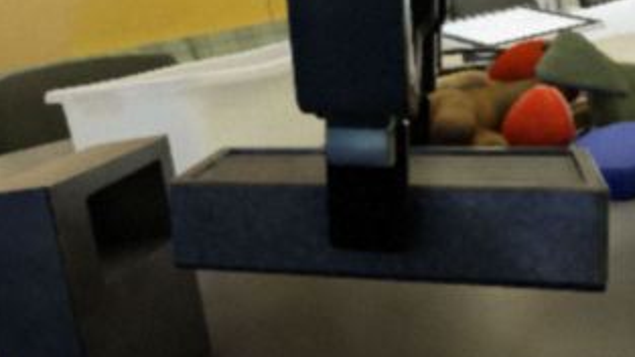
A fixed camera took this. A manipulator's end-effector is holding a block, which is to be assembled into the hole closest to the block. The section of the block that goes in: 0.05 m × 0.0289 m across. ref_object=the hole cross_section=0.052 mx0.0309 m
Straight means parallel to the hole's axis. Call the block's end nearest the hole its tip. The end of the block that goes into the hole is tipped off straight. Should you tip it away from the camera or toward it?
away

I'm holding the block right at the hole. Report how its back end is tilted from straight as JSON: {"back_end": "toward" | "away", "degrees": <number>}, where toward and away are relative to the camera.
{"back_end": "away", "degrees": 4}

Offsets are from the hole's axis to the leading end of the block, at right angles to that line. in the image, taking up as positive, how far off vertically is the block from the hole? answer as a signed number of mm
+2 mm

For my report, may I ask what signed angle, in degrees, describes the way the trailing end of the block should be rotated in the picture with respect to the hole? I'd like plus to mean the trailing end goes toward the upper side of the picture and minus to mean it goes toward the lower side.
+7°

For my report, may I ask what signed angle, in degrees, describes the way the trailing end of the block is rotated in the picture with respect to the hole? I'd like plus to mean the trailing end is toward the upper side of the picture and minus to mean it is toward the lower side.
-7°

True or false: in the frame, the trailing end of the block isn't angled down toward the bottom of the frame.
False
